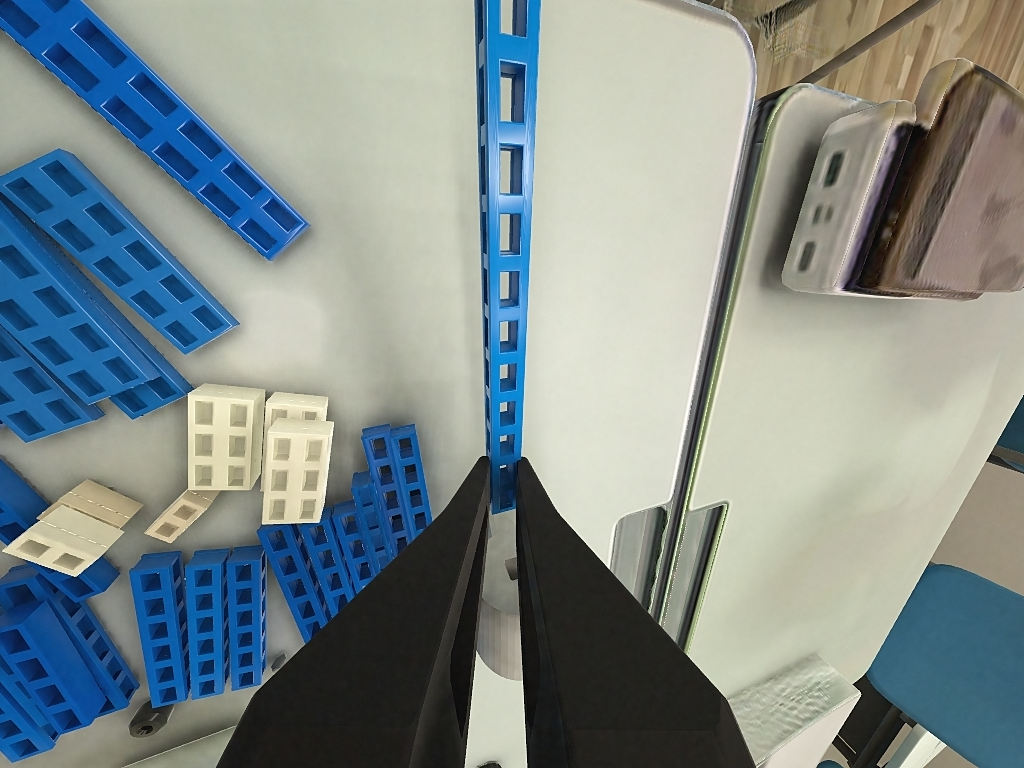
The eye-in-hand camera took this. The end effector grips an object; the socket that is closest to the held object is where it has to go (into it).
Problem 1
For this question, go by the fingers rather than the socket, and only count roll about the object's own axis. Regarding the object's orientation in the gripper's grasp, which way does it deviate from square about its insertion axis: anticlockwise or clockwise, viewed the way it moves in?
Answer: Anticlockwise
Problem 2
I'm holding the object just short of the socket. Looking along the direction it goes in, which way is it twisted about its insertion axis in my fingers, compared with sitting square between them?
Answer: Counterclockwise
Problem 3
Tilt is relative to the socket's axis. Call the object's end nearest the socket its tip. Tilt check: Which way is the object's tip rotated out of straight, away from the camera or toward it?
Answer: The tip is rotated 10° away from the camera.
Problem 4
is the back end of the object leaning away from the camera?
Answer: no
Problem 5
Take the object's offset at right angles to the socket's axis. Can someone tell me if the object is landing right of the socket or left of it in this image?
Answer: It's landing left of it.
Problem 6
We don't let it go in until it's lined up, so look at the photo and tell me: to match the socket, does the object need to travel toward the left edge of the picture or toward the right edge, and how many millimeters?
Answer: Toward the right edge, 7.1 mm
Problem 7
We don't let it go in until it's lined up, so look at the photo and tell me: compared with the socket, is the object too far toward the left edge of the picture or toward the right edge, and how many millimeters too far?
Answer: Toward the left edge, 7.1 mm
